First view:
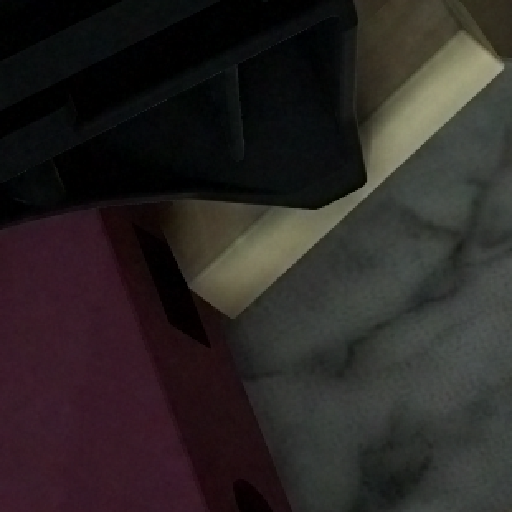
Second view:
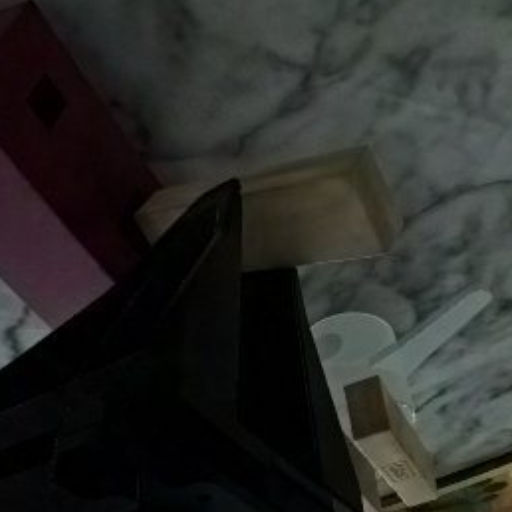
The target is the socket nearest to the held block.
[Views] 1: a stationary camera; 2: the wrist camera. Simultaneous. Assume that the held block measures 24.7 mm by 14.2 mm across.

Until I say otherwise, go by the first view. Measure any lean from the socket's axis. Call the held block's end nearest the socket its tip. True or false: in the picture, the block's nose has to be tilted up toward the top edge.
True

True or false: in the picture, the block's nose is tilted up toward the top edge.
False

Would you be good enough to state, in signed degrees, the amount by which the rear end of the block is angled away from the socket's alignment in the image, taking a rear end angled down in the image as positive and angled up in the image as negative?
-9°

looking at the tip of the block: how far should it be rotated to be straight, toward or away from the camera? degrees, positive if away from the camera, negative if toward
+3°

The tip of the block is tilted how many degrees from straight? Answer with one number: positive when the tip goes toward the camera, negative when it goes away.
+3°

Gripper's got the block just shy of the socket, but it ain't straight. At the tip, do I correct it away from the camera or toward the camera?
Away
